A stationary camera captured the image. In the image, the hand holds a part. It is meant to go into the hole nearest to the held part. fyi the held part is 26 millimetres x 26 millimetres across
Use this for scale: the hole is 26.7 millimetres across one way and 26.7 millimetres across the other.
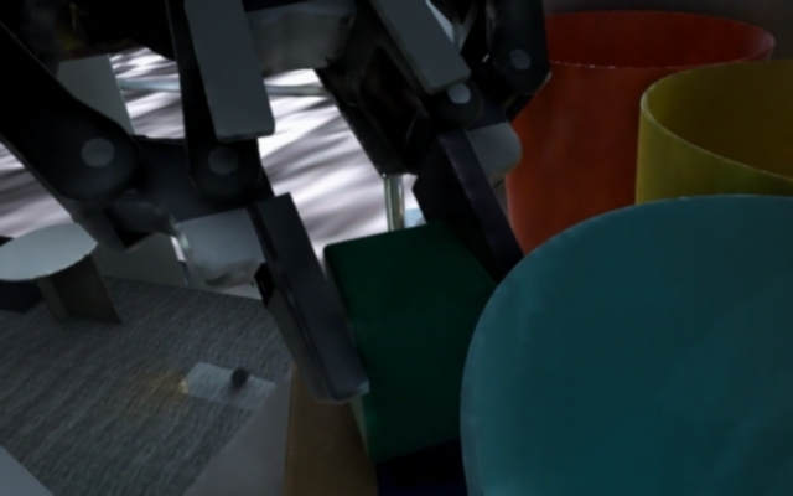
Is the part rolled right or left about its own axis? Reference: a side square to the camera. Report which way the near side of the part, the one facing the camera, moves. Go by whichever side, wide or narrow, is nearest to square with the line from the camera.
Right
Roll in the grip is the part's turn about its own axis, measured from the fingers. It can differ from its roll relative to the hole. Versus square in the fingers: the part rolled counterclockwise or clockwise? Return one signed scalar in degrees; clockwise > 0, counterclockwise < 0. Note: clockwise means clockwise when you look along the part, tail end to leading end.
9.6
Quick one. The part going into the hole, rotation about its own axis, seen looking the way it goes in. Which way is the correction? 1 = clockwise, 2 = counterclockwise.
1
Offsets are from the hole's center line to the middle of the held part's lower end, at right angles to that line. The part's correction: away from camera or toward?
Toward the camera.
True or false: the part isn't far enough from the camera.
False
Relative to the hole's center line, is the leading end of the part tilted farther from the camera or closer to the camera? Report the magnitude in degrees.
Farther, 0.3 deg
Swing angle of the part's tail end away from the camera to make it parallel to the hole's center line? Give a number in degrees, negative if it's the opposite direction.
0.3
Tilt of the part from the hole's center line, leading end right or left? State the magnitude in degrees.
Left, 0.6 deg
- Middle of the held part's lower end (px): (411, 399)
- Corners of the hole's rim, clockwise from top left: (383, 384), (496, 370), (532, 470), (394, 488)
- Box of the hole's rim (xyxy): [383, 370, 532, 488]
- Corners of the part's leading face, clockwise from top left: (340, 374), (444, 346), (493, 428), (370, 467)
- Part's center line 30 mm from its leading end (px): (406, 290)
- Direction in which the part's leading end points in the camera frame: [0.05, 0.84, 0.54]
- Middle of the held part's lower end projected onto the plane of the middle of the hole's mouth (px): (412, 407)
